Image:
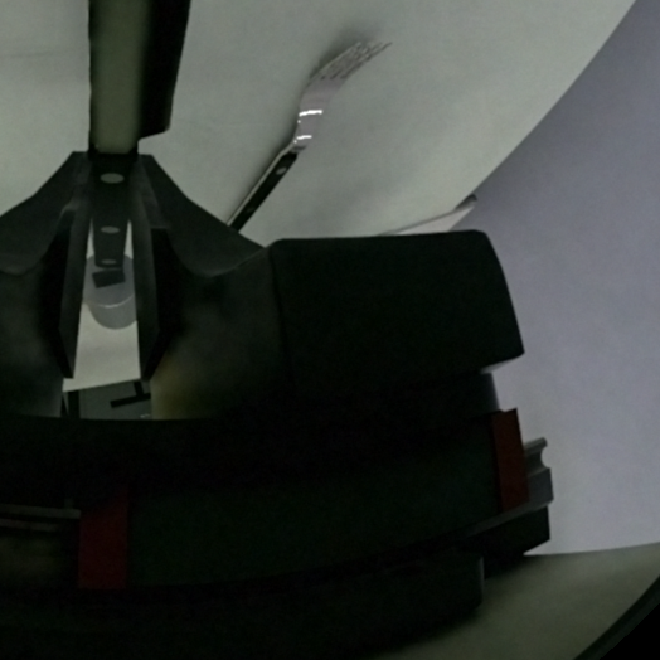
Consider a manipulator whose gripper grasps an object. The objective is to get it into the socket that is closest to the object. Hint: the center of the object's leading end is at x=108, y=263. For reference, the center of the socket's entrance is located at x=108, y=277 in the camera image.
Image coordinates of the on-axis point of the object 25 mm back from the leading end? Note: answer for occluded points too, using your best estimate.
x=109, y=248

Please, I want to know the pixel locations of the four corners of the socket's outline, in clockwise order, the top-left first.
x=90, y=273, x=123, y=265, x=127, y=281, x=93, y=289

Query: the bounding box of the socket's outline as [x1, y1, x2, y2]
[90, 265, 127, 289]

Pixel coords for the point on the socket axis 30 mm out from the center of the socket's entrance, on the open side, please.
x=102, y=253

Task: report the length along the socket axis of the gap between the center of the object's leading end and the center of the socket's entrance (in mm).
2.2

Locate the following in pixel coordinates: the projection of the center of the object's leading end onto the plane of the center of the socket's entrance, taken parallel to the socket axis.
x=109, y=264

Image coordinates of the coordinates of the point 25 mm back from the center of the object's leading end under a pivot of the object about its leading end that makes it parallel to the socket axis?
x=103, y=242

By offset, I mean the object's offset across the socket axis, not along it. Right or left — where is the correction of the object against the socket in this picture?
Left

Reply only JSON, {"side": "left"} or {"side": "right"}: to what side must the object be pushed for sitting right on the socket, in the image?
{"side": "left"}

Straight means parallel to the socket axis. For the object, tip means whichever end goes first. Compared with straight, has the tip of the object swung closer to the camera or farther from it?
farther

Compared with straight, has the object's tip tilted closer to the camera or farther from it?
Farther from the camera.

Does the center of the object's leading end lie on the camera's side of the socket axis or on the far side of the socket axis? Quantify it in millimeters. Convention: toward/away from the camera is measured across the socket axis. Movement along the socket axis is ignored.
6.1 mm to the far side

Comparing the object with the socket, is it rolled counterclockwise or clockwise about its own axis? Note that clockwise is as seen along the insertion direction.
Clockwise

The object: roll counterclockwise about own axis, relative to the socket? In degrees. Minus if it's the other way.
-14
